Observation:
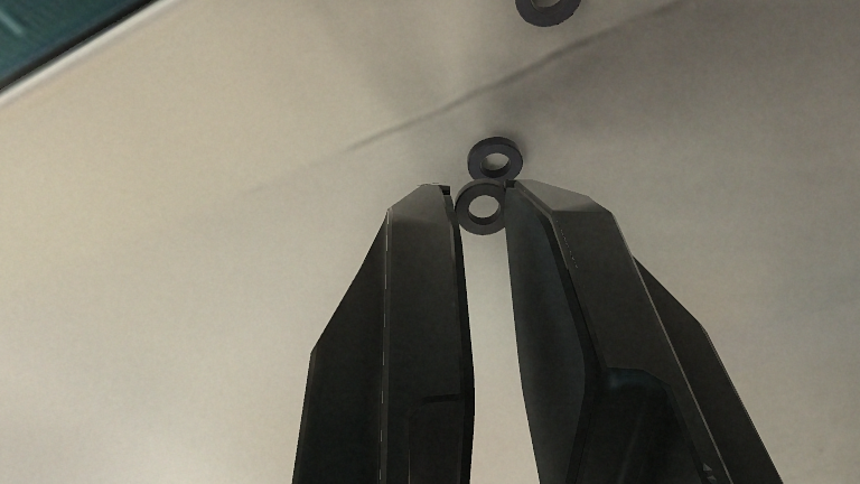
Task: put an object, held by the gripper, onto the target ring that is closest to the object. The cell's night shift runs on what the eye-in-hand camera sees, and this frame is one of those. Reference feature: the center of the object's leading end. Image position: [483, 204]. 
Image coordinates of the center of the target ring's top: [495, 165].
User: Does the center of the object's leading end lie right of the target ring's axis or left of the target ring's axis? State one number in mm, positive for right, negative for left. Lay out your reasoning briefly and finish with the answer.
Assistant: Leading end at [483, 204], target ring at [495, 165]
Gap along the axis ≈ 9.0 mm
Pushed straight on, it lands at [478, 169]
Its miss has a component of 17.6 px left
Scale that way ≈ 5.88 px/mm
Offset = 17.6 / 5.88 = 3.0 mm
Answer: -3.0
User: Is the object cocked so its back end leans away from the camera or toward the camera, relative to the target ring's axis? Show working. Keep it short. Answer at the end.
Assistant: If it were straight, the object would be seen about 42° from end-on
It's seen about 28° from end-on
Its back end leans 42 - 28 = 14° toward the camera, so its leading end points away from the camera
Answer: Toward
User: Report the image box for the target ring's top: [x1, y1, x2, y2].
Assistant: [467, 143, 523, 187]
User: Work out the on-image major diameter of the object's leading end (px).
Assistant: 59 px
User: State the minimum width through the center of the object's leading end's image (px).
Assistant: 52 px
